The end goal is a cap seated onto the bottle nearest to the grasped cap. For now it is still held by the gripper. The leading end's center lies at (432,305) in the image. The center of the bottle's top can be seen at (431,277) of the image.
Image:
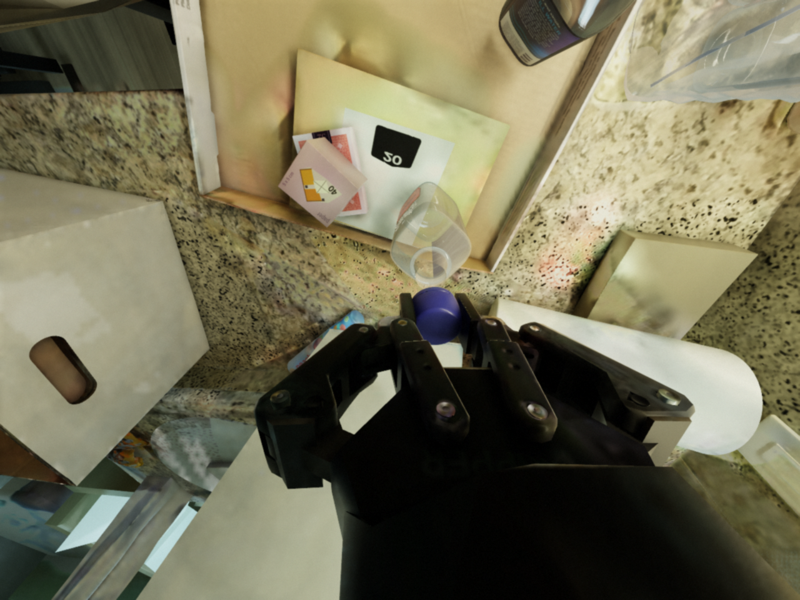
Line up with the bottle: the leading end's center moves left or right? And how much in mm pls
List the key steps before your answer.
Leading end at (432,305), bottle at (431,277)
Gap along the axis ≈ 36.3 mm
Pushed straight on, it lands at (431,277)
Its miss has a component of 0.6 px right
Scale that way ≈ 1.36 px/mm
Offset = 0.6 / 1.36 = 0.4 mm
=> Left, 0.4 mm
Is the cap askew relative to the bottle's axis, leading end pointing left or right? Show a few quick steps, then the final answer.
Leading end at (432,305)
20 mm back along its center line: (437,326)
If it were straight, that would be at (433,325)
The difference has a component of 3.4 px right
At about 1.78 px/mm, that's 3.4 / 1.78 = 1.9 mm
Its back end leans asin(1.9 / 20) = 5° that way, so its leading end points left
=> Left
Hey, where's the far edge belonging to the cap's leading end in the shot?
(433,322)
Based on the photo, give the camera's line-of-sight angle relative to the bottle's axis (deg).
29°
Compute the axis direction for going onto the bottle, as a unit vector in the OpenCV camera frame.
[0.08, -0.56, 0.83]
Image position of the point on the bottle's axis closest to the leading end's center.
(432,305)
